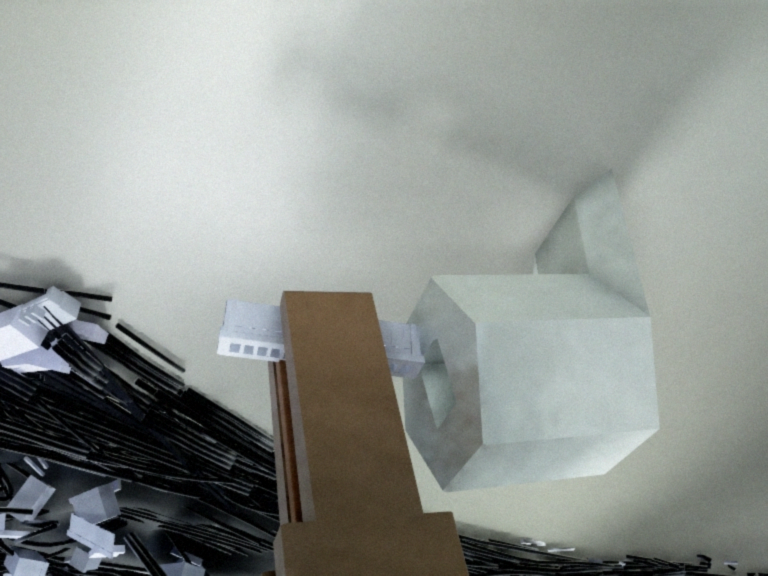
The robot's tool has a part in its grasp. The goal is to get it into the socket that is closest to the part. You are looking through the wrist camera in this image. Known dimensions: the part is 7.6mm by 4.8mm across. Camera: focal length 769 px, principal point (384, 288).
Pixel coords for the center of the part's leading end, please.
(419, 351)

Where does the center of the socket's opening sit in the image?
(436, 382)

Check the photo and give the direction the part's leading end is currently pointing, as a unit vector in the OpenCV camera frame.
[0.97, 0.14, 0.21]

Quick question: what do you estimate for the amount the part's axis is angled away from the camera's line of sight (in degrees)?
75

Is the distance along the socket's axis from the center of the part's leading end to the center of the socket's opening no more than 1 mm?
yes

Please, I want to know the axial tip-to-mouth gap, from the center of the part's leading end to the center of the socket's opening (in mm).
0.5

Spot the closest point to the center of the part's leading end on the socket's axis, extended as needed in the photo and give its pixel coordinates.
(433, 382)

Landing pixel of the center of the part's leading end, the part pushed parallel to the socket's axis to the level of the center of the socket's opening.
(422, 350)

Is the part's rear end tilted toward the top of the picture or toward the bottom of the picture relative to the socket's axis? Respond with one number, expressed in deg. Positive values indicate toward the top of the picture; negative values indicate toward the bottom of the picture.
10

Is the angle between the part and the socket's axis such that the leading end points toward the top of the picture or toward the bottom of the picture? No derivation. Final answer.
down

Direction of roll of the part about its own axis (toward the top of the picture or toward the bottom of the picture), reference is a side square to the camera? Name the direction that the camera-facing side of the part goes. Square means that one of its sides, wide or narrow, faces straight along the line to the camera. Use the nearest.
up

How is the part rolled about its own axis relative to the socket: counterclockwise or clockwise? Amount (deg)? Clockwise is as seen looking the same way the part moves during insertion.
2° counterclockwise

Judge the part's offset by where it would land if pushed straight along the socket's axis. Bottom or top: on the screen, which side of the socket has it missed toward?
top

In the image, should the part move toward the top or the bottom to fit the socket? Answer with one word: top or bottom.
bottom

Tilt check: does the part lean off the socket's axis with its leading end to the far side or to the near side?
near side

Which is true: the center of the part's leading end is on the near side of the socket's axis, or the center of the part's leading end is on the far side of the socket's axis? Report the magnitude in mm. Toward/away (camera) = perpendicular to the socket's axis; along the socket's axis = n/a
4.9 mm to the far side

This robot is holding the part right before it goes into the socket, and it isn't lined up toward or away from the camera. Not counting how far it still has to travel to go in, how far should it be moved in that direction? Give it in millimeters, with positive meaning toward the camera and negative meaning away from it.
+4.9 mm
